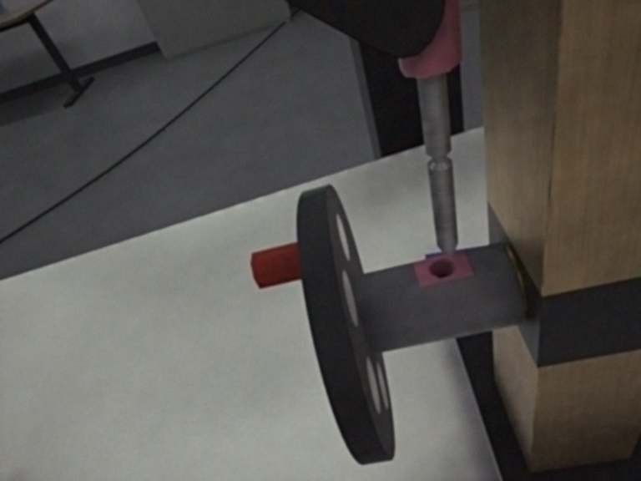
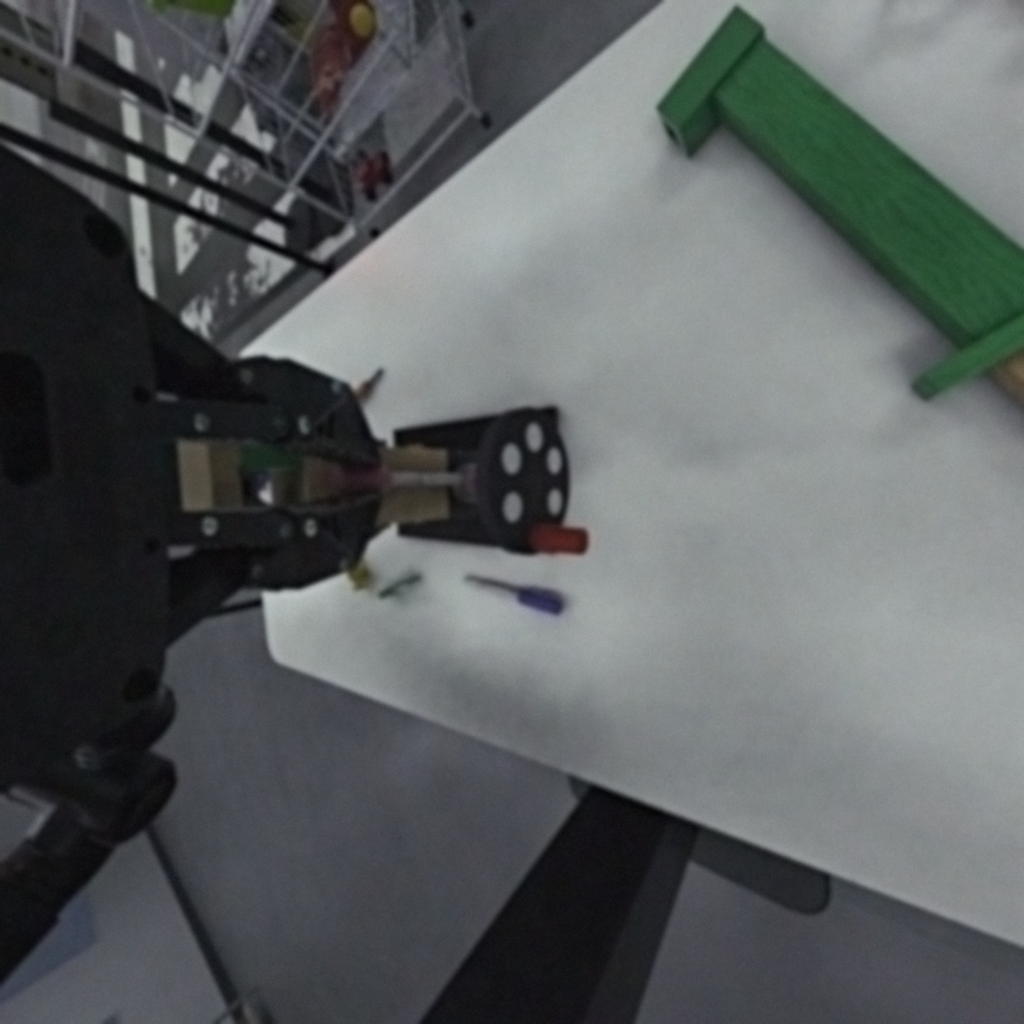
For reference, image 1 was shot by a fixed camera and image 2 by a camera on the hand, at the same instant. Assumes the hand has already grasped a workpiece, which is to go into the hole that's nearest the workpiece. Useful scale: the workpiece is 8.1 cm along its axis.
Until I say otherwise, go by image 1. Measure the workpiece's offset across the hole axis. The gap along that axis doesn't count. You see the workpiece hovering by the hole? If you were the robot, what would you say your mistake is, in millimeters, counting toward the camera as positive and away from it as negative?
+2.7 mm
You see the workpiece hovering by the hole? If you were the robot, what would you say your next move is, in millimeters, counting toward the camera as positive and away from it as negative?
-2.7 mm
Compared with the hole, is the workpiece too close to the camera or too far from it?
Too close
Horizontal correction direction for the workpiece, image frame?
left
